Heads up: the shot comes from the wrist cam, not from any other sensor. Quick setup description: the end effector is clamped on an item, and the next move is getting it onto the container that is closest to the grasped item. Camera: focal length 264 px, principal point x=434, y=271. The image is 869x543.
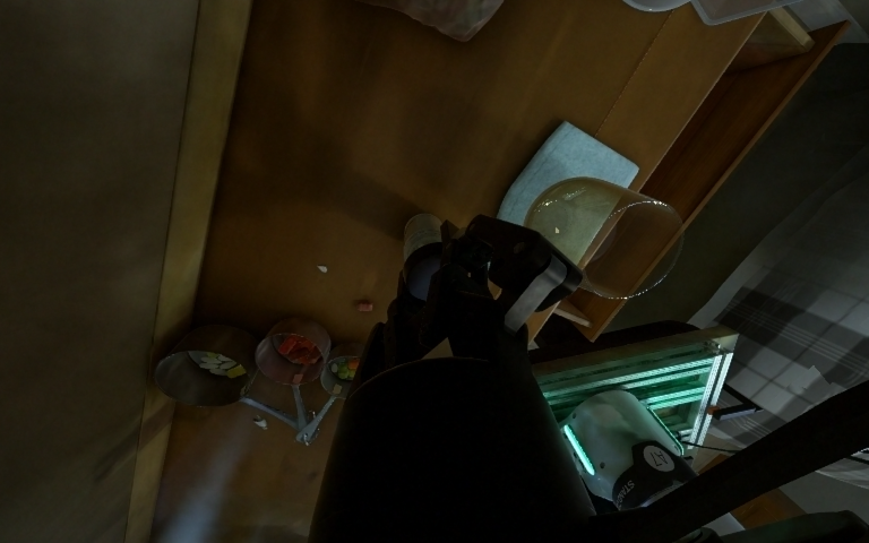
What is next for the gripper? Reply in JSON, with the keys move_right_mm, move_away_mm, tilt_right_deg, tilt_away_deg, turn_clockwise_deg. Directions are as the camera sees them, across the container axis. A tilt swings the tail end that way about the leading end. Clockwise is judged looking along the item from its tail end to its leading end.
{"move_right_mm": -0.6, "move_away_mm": 0.5, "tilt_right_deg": -5, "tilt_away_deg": -22, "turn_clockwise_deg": 0}
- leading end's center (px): x=433, y=267
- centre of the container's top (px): x=431, y=261
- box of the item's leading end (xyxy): [402, 241, 463, 289]
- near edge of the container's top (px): x=425, y=237
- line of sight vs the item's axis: 44°
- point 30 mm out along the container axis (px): x=435, y=277
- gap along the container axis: 13.6 mm
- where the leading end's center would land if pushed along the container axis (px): x=432, y=260
